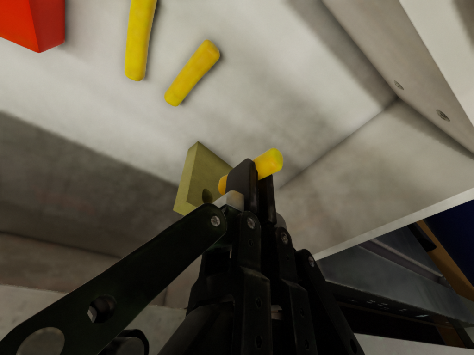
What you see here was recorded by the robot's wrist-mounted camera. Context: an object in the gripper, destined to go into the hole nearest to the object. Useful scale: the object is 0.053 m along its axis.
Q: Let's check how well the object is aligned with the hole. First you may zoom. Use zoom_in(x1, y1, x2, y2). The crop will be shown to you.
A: zoom_in(180, 120, 300, 240)
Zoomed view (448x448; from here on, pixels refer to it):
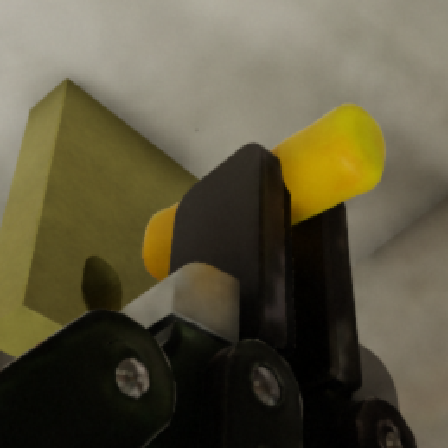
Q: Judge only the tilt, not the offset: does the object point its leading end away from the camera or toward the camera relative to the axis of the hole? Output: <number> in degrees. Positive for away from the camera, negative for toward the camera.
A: 13
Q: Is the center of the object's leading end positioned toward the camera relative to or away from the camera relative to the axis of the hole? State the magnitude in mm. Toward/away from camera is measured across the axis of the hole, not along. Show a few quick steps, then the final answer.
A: Leading end at (156, 252), hole at (102, 290)
Gap along the axis ≈ 23.9 mm
Pushed straight in, it lands at (76, 302)
Its miss has a component of 28.6 px toward the camera
Scale that way ≈ 3.02 px/mm
Offset = 28.6 / 3.02 = 9.5 mm
=> Toward, 9.5 mm
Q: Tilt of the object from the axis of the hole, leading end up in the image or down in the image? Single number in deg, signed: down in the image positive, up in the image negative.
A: -3
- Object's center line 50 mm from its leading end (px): (355, 147)
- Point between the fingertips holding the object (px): (262, 195)
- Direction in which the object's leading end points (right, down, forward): [-0.65, 0.35, 0.67]
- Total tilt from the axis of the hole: 14 degrees
